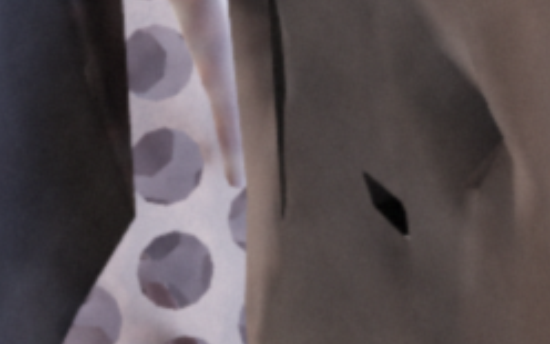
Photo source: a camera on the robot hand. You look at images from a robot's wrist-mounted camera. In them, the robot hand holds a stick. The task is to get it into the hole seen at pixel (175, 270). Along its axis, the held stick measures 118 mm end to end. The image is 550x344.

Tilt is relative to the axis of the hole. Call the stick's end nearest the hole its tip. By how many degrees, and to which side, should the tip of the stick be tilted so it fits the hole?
9° to the left

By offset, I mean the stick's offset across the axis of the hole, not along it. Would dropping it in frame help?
Yes

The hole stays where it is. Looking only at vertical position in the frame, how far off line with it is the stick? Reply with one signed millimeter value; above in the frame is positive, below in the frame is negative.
+10.1 mm

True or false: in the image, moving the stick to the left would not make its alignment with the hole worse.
True

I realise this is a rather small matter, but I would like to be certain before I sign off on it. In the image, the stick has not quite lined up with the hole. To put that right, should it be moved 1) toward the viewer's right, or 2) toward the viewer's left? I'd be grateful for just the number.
2

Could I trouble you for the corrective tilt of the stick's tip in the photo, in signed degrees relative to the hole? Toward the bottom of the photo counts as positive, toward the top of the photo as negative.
-12°

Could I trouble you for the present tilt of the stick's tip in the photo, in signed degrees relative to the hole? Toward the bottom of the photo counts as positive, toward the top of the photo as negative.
+12°

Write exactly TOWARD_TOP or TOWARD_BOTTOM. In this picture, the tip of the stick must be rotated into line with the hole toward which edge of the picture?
TOWARD_TOP
